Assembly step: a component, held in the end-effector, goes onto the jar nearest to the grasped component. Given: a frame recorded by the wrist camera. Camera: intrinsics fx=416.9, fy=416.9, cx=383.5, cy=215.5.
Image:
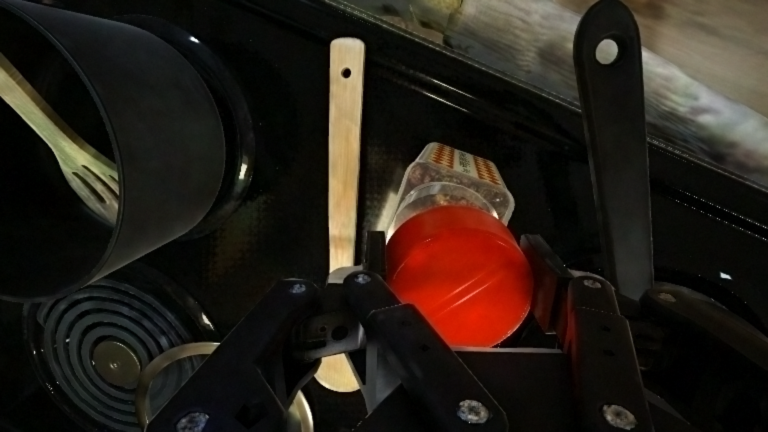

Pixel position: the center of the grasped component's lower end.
(449, 268)
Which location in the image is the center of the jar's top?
(442, 249)
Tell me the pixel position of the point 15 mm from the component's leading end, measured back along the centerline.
(455, 288)
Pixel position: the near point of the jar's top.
(446, 193)
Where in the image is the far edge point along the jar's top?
(438, 301)
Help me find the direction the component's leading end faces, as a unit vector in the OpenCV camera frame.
[-0.02, -0.40, 0.92]
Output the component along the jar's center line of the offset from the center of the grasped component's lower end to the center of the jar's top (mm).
13.9
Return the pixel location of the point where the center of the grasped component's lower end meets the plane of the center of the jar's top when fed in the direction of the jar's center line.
(449, 256)
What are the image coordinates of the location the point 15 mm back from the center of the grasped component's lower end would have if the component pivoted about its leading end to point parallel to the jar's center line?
(448, 283)
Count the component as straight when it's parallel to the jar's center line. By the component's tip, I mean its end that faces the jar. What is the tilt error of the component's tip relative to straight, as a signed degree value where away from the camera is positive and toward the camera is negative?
-7°
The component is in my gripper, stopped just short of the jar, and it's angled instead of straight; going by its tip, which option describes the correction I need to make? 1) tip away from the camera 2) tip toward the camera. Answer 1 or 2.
1
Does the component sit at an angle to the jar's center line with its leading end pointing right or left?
left
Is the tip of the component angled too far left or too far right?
Too far left
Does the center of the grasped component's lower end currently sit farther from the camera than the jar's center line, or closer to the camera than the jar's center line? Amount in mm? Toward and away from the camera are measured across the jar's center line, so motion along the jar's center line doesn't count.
2.9 mm farther
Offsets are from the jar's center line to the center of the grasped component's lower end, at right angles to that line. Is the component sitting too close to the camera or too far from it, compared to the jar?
Too far
